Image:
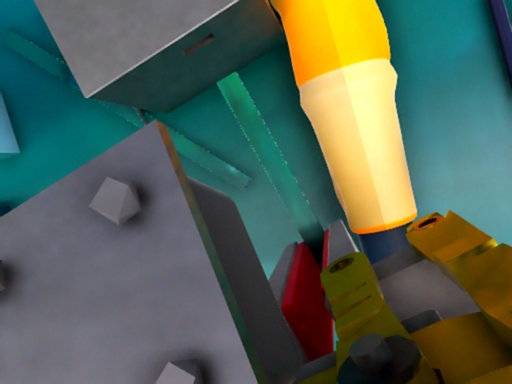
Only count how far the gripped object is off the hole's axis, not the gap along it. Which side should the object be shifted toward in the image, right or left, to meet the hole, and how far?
Left, 3.3 mm
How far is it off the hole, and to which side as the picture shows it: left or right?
3.3 mm to the right
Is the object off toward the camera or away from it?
toward
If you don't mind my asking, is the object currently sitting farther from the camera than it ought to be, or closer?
closer
